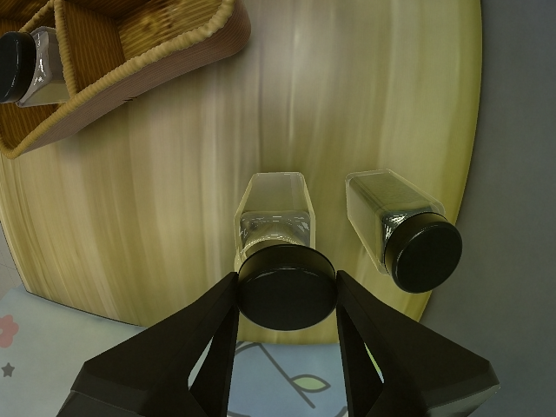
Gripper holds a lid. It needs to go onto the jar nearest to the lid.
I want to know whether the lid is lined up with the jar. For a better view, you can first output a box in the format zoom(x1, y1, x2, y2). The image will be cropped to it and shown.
zoom(180, 170, 390, 380)
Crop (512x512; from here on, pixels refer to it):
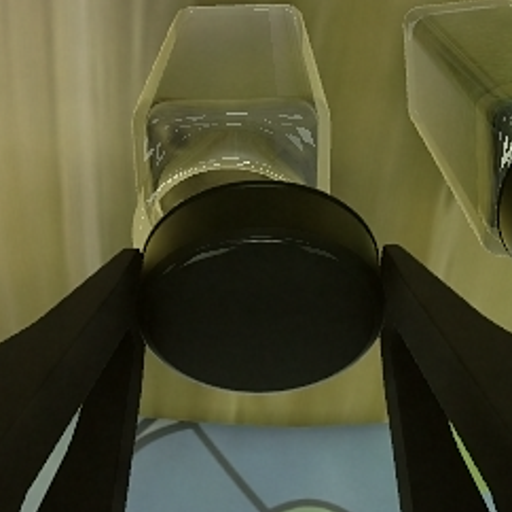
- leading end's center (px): (260,272)
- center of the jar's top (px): (229,244)
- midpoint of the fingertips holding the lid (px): (261,274)
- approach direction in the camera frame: [0.02, -0.37, 0.93]
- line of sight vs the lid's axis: 46°
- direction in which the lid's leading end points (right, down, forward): [0.01, -0.50, 0.87]
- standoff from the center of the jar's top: 6 mm
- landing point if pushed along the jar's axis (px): (260,253)
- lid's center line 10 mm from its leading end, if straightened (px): (260,307)
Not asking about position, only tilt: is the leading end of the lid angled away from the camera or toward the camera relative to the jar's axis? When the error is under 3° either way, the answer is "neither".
toward
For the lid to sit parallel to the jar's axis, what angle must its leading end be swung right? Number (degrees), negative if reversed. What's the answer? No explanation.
0
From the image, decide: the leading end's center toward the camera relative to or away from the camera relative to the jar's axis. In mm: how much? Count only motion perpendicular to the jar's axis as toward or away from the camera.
away, 2 mm
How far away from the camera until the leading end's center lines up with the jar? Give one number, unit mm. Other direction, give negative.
-2
